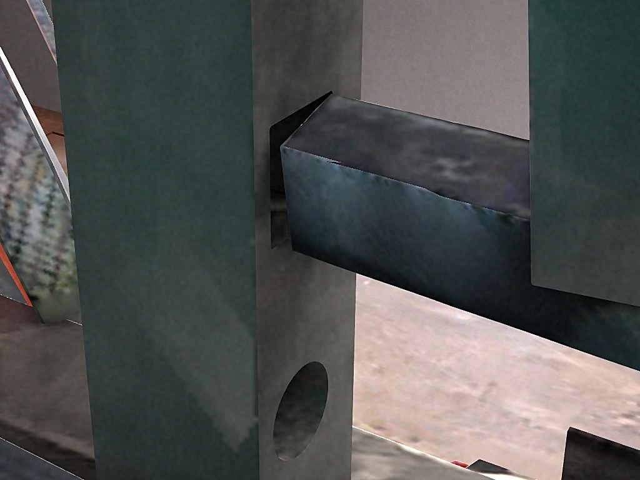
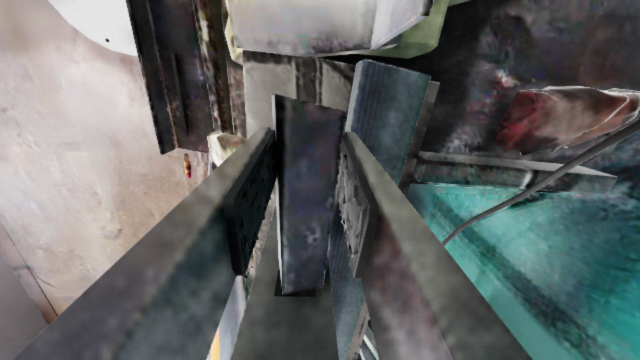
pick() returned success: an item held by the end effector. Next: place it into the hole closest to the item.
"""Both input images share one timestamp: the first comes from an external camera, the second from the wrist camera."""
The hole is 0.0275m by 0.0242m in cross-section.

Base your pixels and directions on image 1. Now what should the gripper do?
Twist the item 12° clockwise, as seen from its tail end. Then slide it straight in.
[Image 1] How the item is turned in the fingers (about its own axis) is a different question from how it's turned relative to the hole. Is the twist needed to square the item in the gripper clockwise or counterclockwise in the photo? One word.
clockwise
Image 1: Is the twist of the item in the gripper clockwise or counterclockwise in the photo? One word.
counterclockwise
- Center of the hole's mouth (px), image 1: (302,169)
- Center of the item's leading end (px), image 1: (309,171)
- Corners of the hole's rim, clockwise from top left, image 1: (269,127), (332,89), (330,206), (270,250)
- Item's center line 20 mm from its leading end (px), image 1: (393,196)
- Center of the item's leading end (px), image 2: (299,272)
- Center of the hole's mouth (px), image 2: (298,275)
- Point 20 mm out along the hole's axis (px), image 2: (300,247)
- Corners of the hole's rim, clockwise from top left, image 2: (280,257), (319,258), (321,296), (273,296)
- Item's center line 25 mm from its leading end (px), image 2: (300,236)
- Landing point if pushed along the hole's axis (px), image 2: (299,274)
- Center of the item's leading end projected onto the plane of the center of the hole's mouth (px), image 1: (301,169)
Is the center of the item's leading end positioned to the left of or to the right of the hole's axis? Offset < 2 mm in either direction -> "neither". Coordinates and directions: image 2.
neither
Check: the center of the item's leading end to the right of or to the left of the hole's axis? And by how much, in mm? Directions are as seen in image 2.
0 mm
